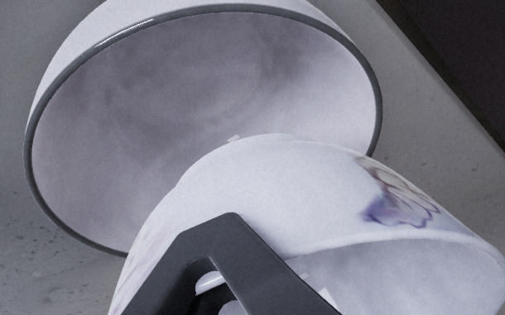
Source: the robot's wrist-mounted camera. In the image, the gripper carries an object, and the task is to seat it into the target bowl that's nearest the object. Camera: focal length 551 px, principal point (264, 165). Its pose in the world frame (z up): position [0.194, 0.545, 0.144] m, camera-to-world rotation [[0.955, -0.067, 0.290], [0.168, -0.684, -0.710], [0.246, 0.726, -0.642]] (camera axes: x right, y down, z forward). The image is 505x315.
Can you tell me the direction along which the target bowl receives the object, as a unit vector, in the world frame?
[0.00, 0.00, -1.00]
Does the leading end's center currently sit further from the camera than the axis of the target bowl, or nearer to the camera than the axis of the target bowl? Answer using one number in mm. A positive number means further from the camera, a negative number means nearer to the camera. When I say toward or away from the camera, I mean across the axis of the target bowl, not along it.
19
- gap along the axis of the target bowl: 1 mm
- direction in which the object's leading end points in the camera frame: [-0.25, -0.73, 0.63]
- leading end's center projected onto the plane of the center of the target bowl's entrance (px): (255, 190)
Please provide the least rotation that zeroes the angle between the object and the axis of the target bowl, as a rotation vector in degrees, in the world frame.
[-1, 0, 0]
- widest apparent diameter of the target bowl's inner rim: 352 px
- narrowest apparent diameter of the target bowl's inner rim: 238 px
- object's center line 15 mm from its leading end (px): (267, 229)
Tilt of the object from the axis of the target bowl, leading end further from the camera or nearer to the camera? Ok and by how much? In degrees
0.8 degrees nearer
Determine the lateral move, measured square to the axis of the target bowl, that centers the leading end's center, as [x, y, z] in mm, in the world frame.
[-15.2, 15.0, 0.0]
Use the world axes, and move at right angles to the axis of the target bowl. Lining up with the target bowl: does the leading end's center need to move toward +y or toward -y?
+y
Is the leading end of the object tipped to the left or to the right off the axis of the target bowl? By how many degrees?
0.0 degrees
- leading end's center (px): (256, 193)
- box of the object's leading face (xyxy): [170, 132, 337, 243]
